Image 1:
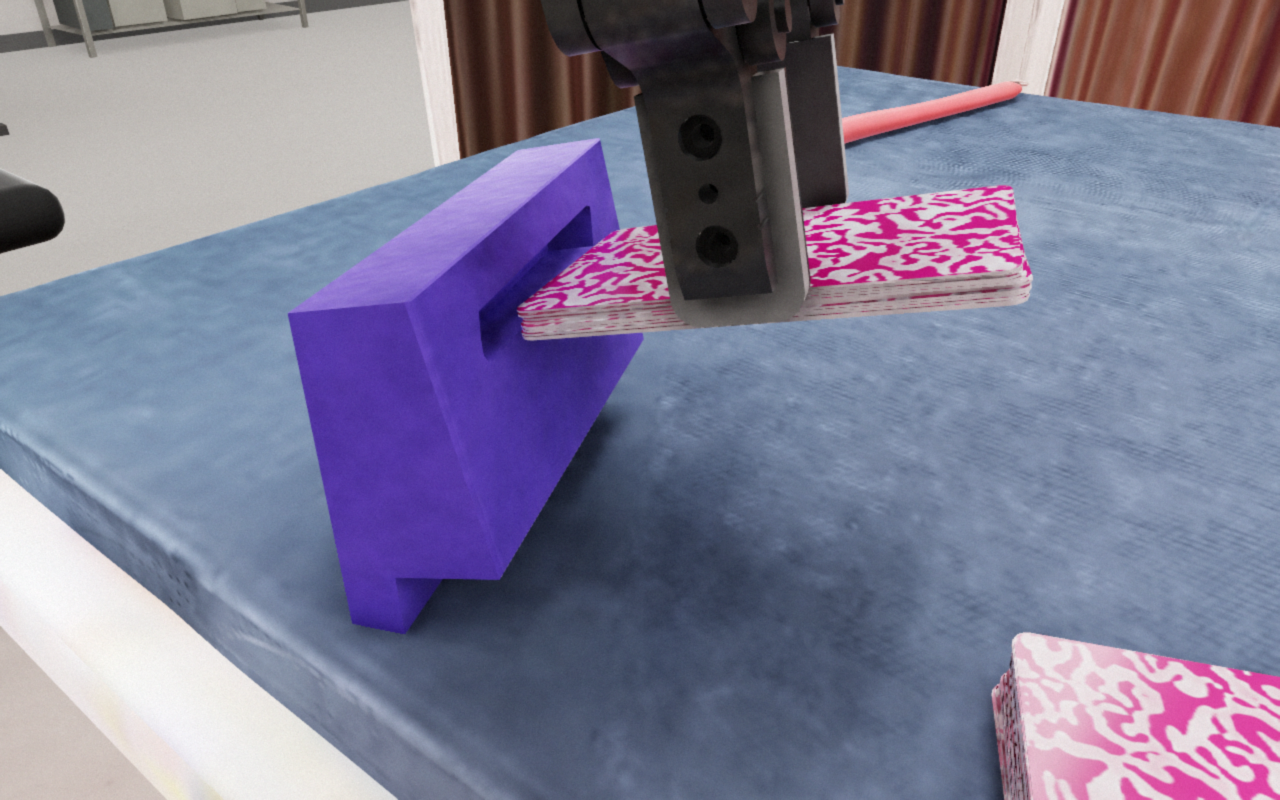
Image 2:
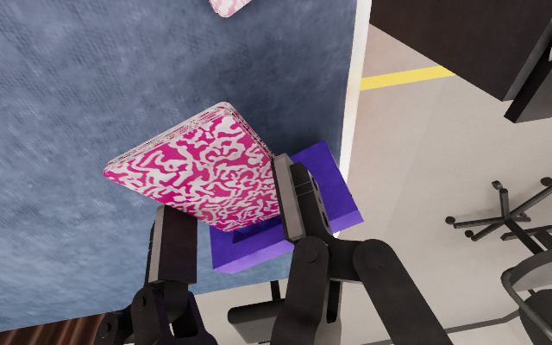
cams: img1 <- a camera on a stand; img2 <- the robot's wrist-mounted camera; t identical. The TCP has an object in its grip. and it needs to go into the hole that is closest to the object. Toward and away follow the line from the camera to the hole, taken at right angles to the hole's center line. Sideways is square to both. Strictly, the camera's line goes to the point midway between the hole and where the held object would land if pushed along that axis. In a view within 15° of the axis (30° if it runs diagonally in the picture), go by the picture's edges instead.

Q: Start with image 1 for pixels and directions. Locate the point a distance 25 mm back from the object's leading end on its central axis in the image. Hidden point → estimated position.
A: (680, 267)
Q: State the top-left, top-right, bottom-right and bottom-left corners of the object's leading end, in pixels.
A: (509, 312), (606, 231), (611, 252), (515, 338)
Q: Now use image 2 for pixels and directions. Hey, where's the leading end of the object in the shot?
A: (268, 215)
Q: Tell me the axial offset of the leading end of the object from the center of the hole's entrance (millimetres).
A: 3.9
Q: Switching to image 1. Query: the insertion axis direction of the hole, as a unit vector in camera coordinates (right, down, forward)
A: [-0.94, 0.05, 0.33]
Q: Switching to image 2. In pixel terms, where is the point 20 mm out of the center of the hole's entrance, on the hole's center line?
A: (258, 209)
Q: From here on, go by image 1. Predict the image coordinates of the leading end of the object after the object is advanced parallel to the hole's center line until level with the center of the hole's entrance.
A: (550, 280)
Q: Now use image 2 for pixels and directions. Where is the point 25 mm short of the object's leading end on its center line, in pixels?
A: (248, 202)
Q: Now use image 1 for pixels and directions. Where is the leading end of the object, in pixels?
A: (566, 278)
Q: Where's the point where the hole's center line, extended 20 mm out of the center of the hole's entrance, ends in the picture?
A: (634, 264)
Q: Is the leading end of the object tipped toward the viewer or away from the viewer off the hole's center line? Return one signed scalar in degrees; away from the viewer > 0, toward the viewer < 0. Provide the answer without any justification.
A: 0.8
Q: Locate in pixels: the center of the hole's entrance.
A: (544, 273)
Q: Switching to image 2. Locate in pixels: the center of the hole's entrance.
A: (273, 219)
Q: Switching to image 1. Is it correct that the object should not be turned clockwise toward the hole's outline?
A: Yes
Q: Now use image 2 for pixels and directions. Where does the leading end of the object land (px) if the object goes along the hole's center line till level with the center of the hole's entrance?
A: (270, 217)
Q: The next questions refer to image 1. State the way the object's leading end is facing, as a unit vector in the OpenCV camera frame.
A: [-0.94, 0.05, 0.34]
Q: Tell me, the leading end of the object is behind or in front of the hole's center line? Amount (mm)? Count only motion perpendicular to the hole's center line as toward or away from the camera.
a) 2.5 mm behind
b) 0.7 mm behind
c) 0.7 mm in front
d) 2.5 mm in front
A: a
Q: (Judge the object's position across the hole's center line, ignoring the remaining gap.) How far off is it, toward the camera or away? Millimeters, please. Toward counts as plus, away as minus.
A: -2.5 mm
